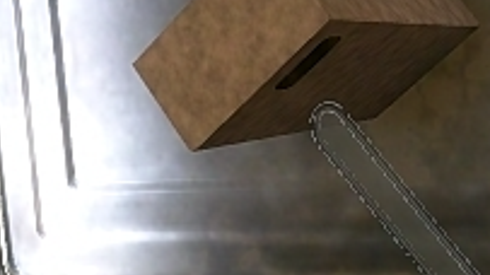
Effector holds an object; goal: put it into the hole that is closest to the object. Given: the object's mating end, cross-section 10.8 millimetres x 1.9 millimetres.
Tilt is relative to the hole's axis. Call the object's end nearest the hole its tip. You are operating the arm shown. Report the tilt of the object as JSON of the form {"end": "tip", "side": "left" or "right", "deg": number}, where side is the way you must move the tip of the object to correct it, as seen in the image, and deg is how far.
{"end": "tip", "side": "right", "deg": 5}
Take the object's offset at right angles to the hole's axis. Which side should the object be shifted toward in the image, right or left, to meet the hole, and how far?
Right, 3.6 mm
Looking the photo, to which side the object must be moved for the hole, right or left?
Right
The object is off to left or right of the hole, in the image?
Left
